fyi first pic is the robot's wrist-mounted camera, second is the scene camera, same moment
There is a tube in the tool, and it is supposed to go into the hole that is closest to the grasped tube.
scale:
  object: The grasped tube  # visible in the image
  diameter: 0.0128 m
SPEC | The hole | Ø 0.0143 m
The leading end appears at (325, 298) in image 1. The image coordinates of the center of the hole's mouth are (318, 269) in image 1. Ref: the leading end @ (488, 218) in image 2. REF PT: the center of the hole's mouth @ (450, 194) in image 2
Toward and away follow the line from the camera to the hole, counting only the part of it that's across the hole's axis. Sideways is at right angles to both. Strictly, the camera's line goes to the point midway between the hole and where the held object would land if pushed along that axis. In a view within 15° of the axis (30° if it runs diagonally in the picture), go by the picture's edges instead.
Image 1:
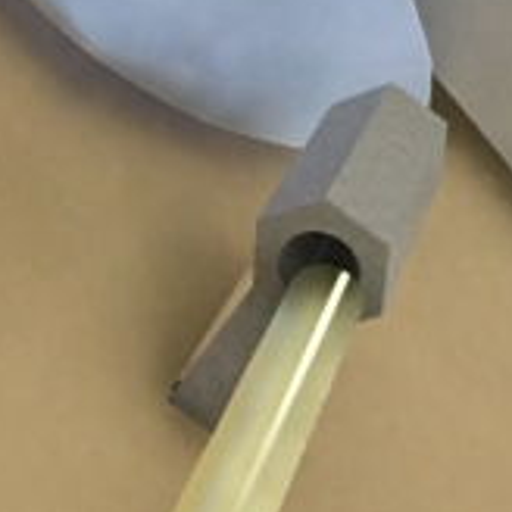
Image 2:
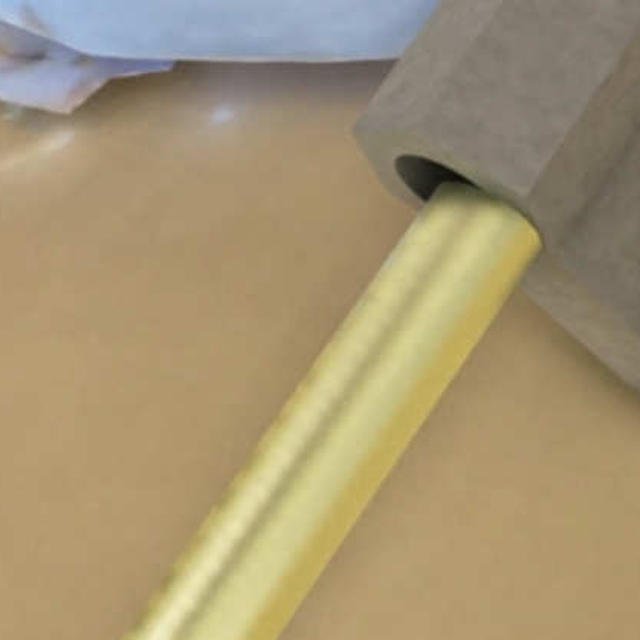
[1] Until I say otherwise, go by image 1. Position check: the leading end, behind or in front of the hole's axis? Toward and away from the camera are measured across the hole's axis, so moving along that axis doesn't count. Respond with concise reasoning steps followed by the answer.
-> Image 1: leading end at (325, 298), hole at (318, 269)
Image 2: leading end at (488, 218), hole at (450, 194)
Let g be the gap along the axis, d the offset away from image 1's camera, and s the offset to the right in image 1
s ≈ 3.3 mm
In image 1 it looks 3.7 mm out along the axis: 0.52 g + 0.85 d - 0.01 s = 3.7
In image 2 it looks 0.0 mm out along the axis: 0.94 g + 0.11 d - 0.31 s = 0.0
Solving: g = 0.6 mm, d = 4.0 mm
=> Behind
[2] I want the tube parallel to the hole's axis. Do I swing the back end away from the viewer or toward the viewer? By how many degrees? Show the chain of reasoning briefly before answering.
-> Leading end at (325, 298)
50 mm back along its center line: (247, 466)
If it were straight, that would be at (239, 467)
The difference has a component of 5.1 px toward the viewer
At about 5.53 px/mm, that's 5.1 / 5.53 = 0.9 mm
Its back end leans asin(0.9 / 50) = 1° that way, so its leading end points away from the viewer
=> 1° away
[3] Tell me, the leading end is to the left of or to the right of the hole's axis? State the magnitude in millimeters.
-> 3.3 mm right
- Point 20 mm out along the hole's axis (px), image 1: (287, 328)
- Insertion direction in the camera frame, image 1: [0.24, -0.49, 0.84]
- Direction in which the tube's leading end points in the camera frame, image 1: [0.22, -0.49, 0.85]
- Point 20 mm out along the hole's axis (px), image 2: (351, 339)
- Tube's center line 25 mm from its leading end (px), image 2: (361, 401)
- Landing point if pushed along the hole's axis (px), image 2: (491, 213)
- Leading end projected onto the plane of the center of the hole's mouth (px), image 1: (326, 296)
